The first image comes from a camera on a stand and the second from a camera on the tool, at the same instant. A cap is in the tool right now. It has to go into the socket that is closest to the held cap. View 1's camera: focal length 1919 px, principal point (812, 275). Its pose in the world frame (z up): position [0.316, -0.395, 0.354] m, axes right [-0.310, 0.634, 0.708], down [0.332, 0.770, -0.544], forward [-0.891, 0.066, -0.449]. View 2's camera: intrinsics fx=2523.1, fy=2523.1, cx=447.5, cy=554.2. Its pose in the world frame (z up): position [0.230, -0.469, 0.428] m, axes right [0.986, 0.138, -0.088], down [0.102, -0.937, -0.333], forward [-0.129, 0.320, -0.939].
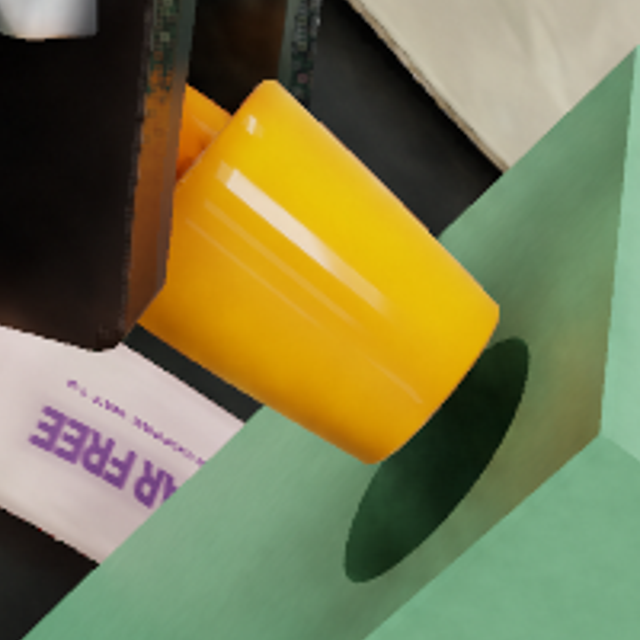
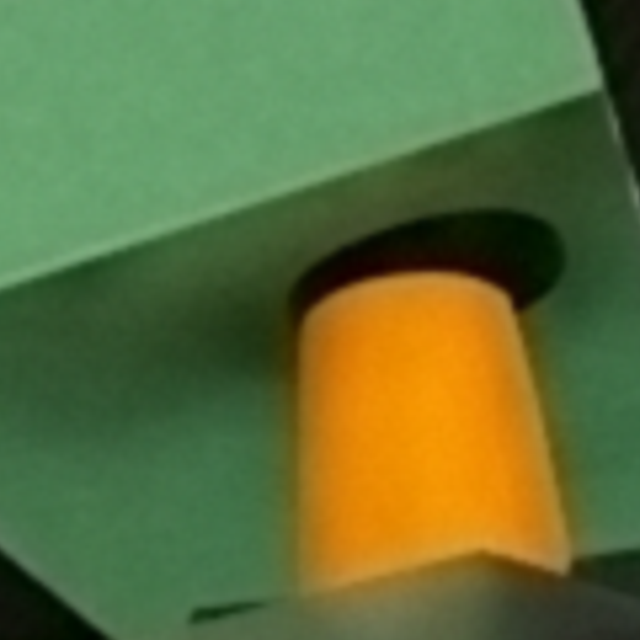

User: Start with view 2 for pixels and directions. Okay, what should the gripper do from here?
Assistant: Tilt the cap's back end 8° right and 2° toward the camera, pivoting on its leading end. Move the cap 0.0020 m right and 0.0037 m away from the camera. Then guide it straight in.
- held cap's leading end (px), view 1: (436, 387)
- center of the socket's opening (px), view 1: (436, 456)
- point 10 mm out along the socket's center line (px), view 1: (327, 380)
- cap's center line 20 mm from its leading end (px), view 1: (217, 209)
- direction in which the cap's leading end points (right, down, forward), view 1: [0.72, 0.64, 0.27]
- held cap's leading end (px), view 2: (405, 313)
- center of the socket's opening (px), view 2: (427, 286)
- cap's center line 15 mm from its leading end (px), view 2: (429, 513)
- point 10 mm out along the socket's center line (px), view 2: (460, 408)
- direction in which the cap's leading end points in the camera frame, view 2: [-0.11, -0.95, 0.30]
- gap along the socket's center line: 0.0034 m
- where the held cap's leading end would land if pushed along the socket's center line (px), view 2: (394, 271)
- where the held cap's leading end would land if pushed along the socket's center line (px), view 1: (472, 413)
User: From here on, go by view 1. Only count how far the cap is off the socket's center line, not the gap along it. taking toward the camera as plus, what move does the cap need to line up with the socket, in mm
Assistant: -0.8 mm
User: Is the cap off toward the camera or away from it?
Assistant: toward
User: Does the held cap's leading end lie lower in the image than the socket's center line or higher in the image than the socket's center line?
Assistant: higher
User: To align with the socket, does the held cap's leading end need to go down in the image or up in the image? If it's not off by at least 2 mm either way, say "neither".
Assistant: down
